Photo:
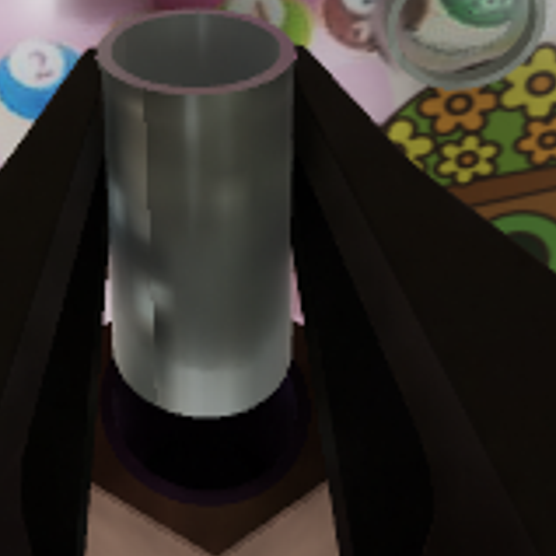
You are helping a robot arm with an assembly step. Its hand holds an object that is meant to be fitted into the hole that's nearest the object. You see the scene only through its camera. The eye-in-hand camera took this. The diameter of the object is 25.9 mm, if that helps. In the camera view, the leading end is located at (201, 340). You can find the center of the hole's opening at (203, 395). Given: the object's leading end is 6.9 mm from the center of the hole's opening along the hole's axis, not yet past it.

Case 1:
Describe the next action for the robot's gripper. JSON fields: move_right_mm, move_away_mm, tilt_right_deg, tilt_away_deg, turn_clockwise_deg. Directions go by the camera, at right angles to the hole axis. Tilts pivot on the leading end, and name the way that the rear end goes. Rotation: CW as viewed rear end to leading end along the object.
{"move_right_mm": 0.1, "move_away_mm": -3.5, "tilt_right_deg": 0, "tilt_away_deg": -7, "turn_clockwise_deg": 0}
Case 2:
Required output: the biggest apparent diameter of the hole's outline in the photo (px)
185
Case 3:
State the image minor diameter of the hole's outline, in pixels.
171
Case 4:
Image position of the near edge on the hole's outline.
(205, 490)
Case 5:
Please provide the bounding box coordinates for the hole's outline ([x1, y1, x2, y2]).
[113, 317, 296, 490]
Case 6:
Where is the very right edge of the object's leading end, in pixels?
(290, 342)
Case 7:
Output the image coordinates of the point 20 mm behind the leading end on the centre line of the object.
(198, 223)
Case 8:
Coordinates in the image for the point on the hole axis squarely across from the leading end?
(202, 361)
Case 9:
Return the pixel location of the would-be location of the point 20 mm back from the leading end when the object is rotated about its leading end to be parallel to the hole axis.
(199, 236)
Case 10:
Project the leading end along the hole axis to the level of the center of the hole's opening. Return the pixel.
(202, 373)
